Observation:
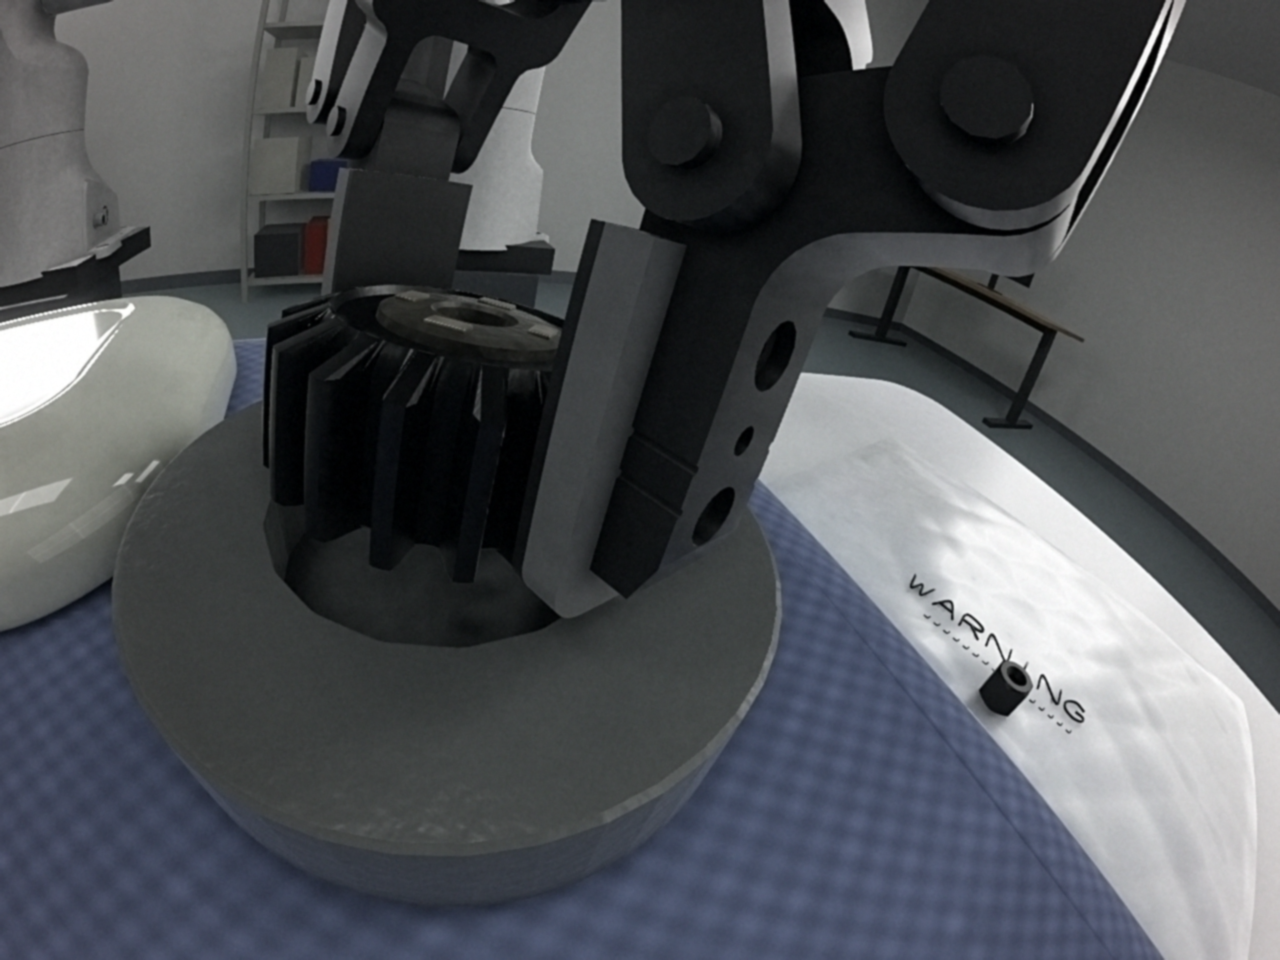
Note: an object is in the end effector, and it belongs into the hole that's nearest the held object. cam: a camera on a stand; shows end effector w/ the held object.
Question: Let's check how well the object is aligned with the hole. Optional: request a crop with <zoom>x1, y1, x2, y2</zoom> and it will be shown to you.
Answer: <zoom>130, 20, 870, 760</zoom>
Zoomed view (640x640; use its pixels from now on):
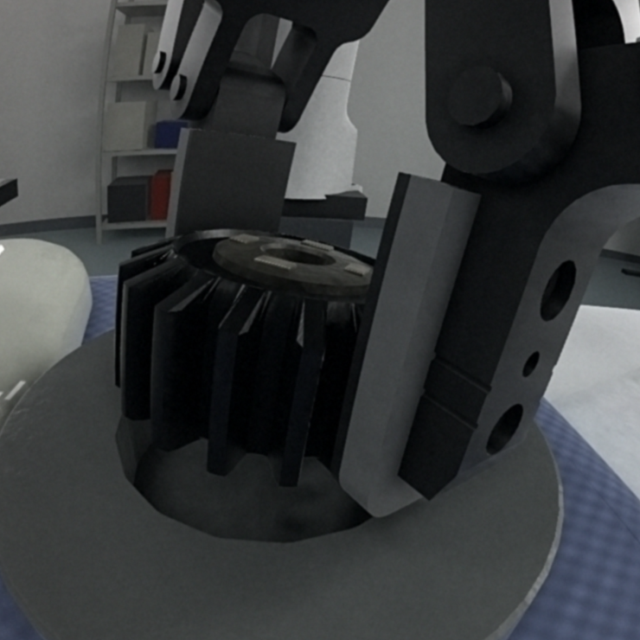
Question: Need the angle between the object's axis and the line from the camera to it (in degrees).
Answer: 62°
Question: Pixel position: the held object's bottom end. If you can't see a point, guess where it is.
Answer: (272, 387)
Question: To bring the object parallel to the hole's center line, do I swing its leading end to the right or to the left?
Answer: right
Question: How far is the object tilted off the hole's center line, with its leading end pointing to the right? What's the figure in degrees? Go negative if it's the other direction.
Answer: -7
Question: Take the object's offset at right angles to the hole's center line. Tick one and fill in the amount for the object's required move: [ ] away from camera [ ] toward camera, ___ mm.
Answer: Toward camera, 1 mm
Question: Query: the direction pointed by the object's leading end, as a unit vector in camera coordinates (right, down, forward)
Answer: [-0.30, 0.86, 0.41]
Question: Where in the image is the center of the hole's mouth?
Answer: (272, 415)
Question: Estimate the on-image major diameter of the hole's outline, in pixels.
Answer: 312 px
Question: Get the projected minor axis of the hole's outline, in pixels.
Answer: 201 px
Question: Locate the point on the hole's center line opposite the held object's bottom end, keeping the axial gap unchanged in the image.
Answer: (272, 389)
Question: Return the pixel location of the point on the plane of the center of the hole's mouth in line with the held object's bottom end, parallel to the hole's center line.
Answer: (272, 413)
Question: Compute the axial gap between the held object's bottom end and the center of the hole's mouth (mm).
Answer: 5 mm
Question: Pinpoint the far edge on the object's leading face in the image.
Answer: (273, 329)
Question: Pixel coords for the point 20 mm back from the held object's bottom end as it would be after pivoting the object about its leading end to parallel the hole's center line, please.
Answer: (277, 272)
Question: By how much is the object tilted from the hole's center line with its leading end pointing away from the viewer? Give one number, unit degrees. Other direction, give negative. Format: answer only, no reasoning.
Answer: -5
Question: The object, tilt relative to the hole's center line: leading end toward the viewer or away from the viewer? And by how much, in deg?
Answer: toward, 5°
